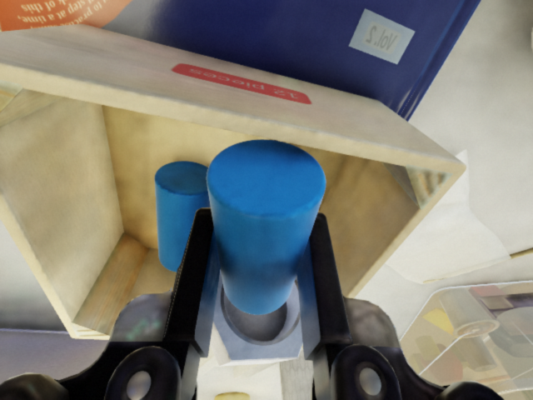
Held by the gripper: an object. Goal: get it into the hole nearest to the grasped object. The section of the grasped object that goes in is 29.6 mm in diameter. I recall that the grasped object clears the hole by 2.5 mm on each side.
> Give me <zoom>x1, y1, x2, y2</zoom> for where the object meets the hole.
<zoom>100, 150, 350, 400</zoom>
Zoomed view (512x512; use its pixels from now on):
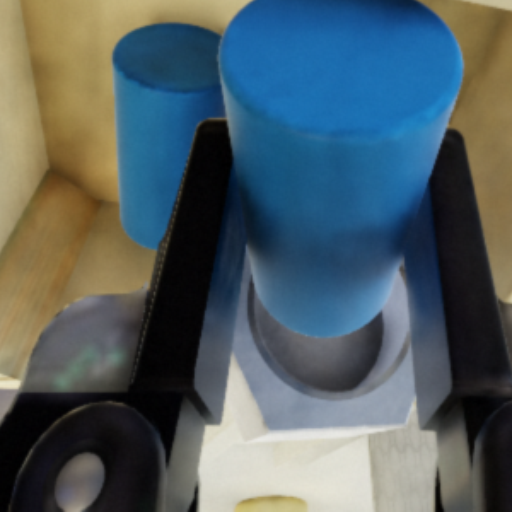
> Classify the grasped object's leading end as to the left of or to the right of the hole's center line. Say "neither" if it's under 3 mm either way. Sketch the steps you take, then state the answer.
Leading end at (324, 264), hole at (334, 300)
Gap along the axis ≈ 7.8 mm
Pushed straight in, it lands at (316, 276)
Its miss has a component of 18.3 px to the left
Scale that way ≈ 4.46 px/mm
Offset = 18.3 / 4.46 = 4.1 mm
Answer: left
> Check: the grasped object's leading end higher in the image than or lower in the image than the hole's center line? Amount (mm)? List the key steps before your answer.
Leading end at (324, 264), hole at (334, 300)
Gap along the axis ≈ 7.8 mm
Pushed straight in, it lands at (316, 276)
Its miss has a component of 22.9 px toward the top of the picture
Scale that way ≈ 4.69 px/mm
Offset = 22.9 / 4.69 = 4.9 mm
Answer: higher, 4.9 mm
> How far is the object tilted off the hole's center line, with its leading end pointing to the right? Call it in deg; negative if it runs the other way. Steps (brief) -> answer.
Leading end at (324, 264)
50 mm back along its center line: (337, 99)
If it were straight, that would be at (410, 141)
The difference has a component of 69.0 px to the left
At about 7.28 px/mm, that's 69.0 / 7.28 = 9.5 mm
Its rear end leans asin(9.5 / 50) = 11° that way, so its leading end points to the right
Answer: 11
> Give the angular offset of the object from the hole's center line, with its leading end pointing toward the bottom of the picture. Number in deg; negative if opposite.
7
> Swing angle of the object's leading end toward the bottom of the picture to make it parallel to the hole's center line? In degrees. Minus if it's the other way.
-7
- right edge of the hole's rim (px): (409, 305)
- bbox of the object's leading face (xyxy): [252, 203, 394, 339]
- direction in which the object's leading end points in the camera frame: [-0.06, 0.69, 0.72]
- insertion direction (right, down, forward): [-0.25, 0.58, 0.78]
